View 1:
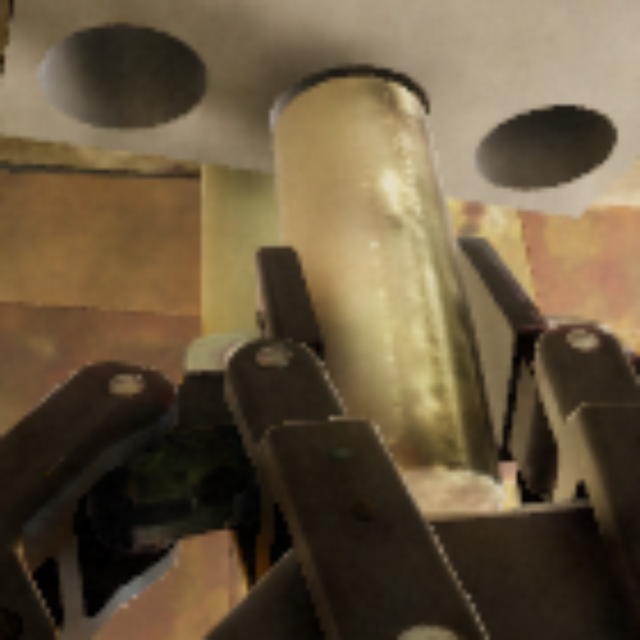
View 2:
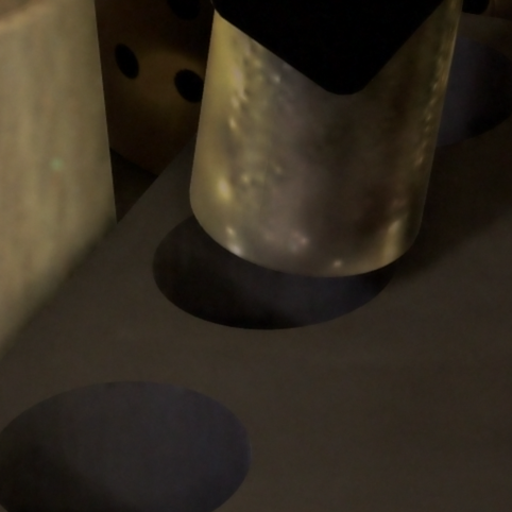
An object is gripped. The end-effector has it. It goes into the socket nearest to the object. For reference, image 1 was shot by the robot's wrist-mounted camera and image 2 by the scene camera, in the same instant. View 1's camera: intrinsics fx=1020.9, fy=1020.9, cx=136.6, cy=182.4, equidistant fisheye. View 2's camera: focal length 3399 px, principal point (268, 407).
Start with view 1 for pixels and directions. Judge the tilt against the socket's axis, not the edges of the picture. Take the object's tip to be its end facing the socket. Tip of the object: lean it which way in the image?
Right
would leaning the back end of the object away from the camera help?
yes
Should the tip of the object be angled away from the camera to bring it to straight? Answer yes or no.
no
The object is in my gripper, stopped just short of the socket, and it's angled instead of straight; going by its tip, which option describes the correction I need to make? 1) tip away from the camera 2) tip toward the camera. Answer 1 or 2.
2
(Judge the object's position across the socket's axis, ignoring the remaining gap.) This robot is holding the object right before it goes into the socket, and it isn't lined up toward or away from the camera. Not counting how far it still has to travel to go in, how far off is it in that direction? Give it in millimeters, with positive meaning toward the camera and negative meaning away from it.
+4 mm
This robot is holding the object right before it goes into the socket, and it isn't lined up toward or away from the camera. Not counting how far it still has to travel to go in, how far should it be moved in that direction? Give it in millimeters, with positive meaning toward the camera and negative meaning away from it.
-4 mm
